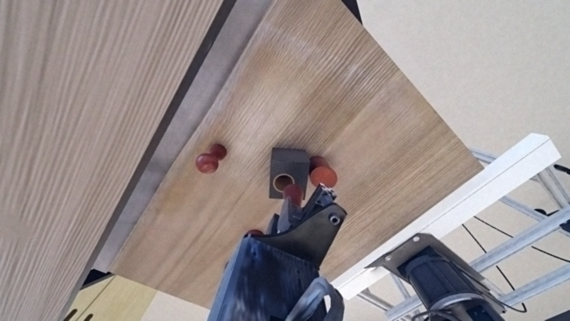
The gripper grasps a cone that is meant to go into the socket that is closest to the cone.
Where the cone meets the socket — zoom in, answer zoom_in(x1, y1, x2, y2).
zoom_in(240, 150, 340, 250)
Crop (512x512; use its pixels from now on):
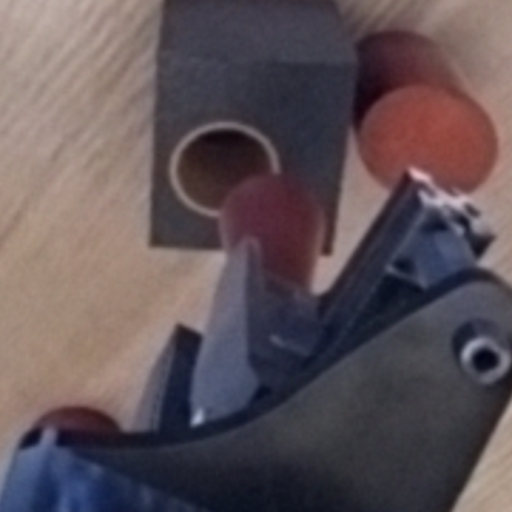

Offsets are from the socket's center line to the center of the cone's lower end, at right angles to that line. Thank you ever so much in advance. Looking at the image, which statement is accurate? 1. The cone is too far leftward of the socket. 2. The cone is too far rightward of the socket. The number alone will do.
2
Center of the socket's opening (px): [224, 171]
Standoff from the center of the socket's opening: 28.6 mm
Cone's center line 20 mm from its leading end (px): [272, 261]

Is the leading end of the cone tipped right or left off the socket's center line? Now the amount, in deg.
Right, 3°

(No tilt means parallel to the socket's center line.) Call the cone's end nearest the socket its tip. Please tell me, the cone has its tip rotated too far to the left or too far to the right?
Too far to the right.
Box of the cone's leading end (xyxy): [219, 173, 324, 271]
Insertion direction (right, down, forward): [-0.02, -0.39, 0.92]
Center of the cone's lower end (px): [271, 222]
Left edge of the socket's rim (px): [176, 174]
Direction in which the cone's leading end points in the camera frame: [0.04, -0.23, 0.97]

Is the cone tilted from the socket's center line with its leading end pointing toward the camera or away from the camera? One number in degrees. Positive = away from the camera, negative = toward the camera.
10

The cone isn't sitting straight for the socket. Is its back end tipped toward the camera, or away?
Toward
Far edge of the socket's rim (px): [227, 211]

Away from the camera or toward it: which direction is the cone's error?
Toward the camera.

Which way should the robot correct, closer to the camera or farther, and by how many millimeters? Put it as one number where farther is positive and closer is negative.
+2.1 mm
